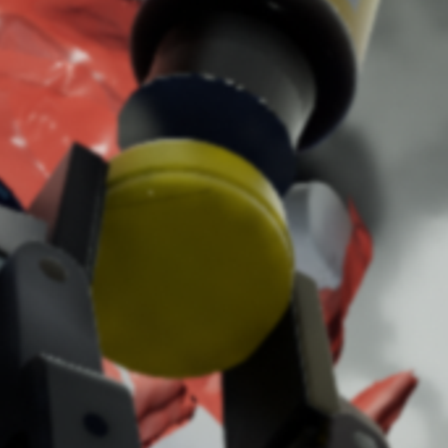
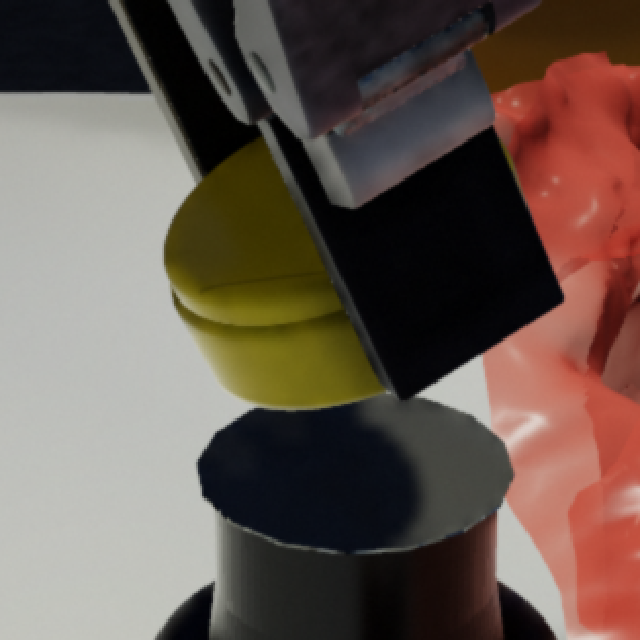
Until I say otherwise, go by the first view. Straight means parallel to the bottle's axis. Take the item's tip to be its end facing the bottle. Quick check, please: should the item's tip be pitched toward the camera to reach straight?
Yes
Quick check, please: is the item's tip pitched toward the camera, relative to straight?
No
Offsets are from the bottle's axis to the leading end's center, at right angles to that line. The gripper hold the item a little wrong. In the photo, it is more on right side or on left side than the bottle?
Right side
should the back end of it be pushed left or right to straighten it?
left
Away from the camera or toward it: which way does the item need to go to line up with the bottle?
toward
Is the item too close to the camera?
No.
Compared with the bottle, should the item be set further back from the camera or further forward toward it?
Further forward
